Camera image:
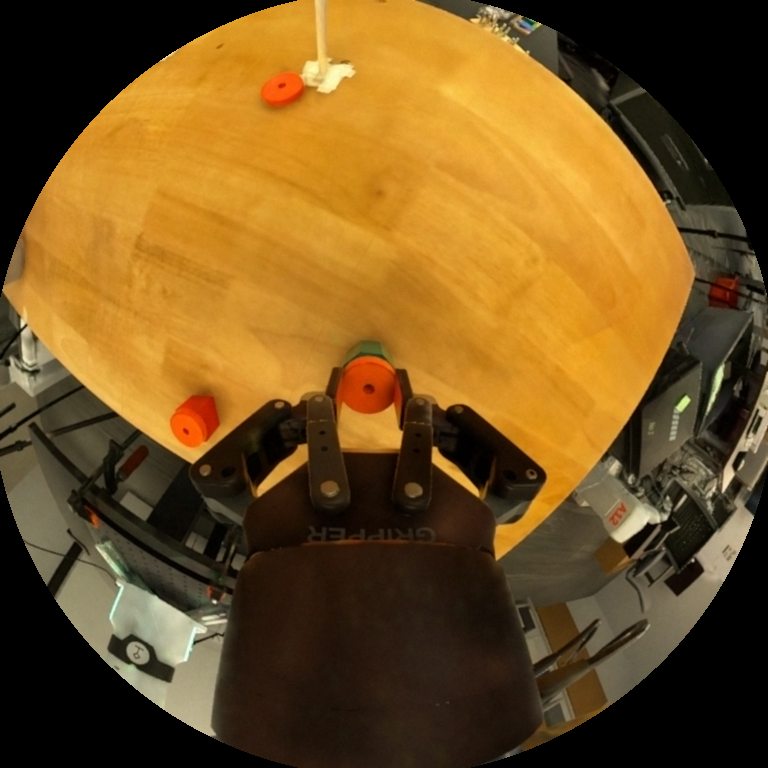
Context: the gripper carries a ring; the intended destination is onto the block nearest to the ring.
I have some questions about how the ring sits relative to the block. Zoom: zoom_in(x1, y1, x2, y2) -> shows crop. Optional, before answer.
zoom_in(320, 320, 420, 420)
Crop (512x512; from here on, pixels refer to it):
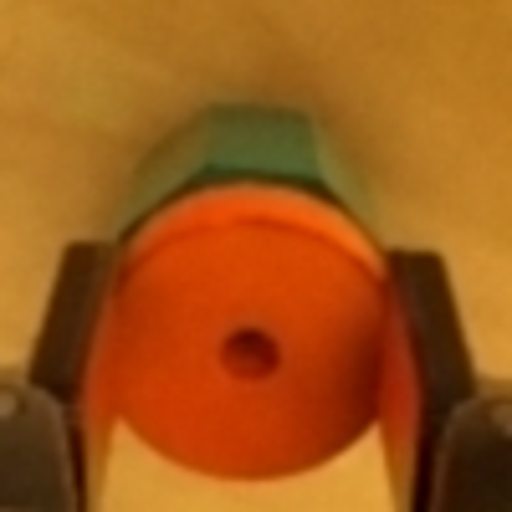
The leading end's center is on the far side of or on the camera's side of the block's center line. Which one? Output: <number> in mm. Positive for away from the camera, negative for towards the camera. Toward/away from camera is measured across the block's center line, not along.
-3
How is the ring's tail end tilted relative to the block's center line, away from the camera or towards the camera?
Away
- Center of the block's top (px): [249, 301]
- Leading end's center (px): [250, 319]
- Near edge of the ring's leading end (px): [248, 184]
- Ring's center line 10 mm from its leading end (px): [250, 358]
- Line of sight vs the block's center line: 22 degrees
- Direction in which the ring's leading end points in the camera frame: [-0.04, -0.47, 0.88]
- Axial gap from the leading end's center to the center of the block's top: 13 mm
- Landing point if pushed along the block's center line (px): [249, 284]
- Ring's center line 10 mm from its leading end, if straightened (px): [251, 351]
